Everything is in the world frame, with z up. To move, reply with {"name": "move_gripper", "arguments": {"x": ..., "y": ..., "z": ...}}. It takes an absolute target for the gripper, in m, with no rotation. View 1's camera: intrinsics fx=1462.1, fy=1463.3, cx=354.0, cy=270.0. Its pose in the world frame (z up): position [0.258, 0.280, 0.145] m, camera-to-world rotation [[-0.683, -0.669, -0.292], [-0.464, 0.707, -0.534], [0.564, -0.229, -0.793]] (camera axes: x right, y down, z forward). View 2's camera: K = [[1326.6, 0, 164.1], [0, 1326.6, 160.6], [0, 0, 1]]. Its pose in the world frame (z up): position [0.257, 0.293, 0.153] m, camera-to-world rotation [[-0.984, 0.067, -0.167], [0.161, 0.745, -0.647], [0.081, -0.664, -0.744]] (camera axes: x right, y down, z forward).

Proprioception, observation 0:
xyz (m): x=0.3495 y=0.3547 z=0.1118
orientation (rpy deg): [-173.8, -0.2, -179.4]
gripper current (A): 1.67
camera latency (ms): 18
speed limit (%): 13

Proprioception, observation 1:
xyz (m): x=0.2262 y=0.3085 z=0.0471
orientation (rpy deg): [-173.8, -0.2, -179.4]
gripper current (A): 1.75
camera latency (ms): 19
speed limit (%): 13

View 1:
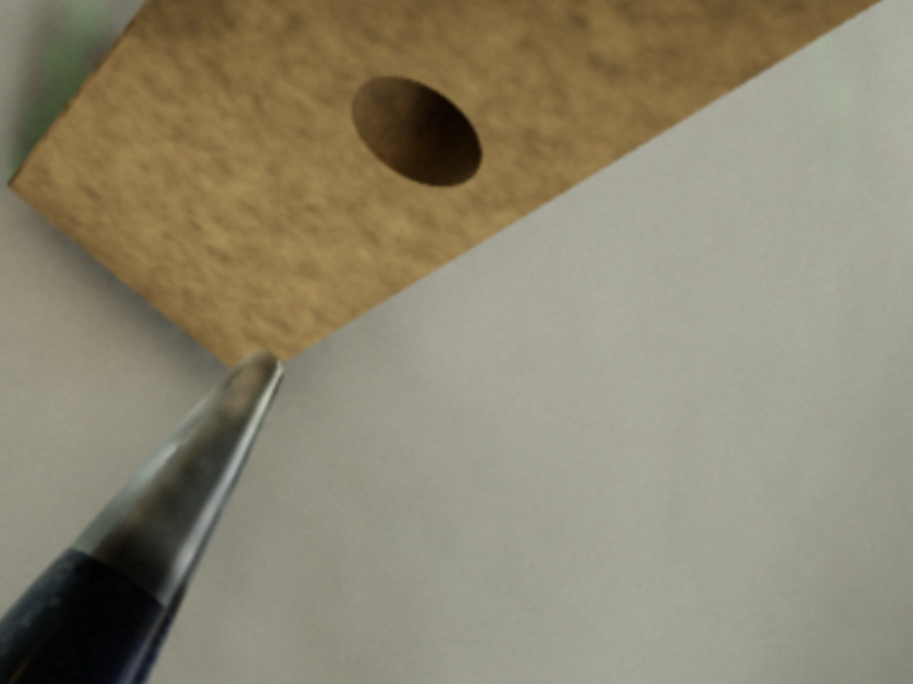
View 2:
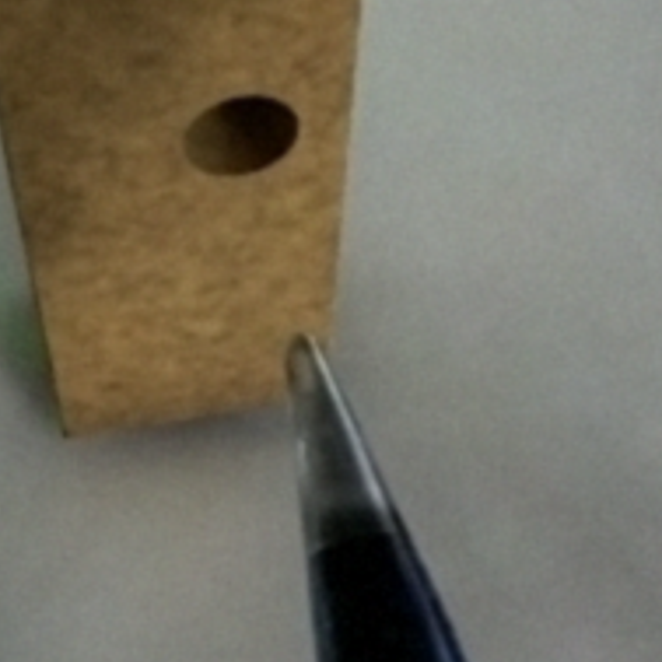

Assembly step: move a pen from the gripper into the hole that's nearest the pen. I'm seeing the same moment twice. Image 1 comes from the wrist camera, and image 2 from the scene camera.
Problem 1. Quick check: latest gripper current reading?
1.75 A
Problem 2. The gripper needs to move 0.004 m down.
{"name": "move_gripper", "arguments": {"x": 0.2262, "y": 0.3085, "z": 0.0431}}
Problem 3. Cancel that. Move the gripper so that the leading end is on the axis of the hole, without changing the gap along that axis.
{"name": "move_gripper", "arguments": {"x": 0.2257, "y": 0.3085, "z": 0.0446}}
